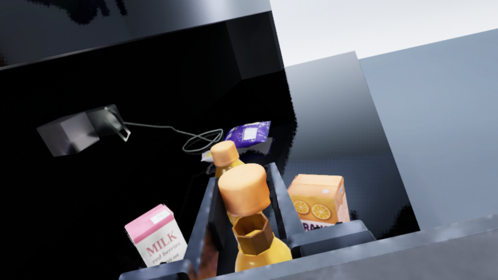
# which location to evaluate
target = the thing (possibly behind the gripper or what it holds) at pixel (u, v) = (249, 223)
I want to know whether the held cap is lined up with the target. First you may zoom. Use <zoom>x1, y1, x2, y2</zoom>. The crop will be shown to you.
<zoom>230, 140, 350, 260</zoom>
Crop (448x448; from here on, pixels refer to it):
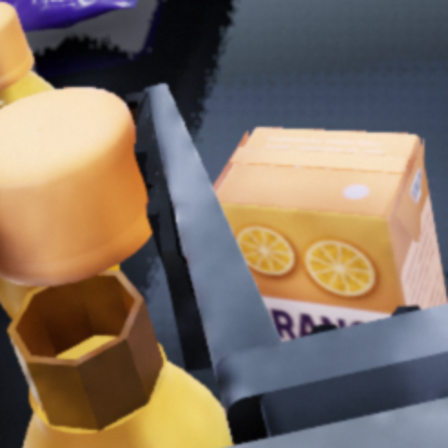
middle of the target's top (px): (73, 313)
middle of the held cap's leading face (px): (71, 225)
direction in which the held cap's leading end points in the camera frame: [0.27, 0.90, 0.35]
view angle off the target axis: 52 deg
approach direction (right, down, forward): [0.27, 0.89, 0.37]
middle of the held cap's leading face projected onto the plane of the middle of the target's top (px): (103, 322)
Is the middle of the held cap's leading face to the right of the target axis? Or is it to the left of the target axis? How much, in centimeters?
right, 0.45 cm
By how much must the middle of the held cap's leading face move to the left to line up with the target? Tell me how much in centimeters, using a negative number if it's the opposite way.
+0.45
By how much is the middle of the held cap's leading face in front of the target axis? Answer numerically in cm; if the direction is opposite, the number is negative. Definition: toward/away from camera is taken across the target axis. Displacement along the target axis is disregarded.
+0.52
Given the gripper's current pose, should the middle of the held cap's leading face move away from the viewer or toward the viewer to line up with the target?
away
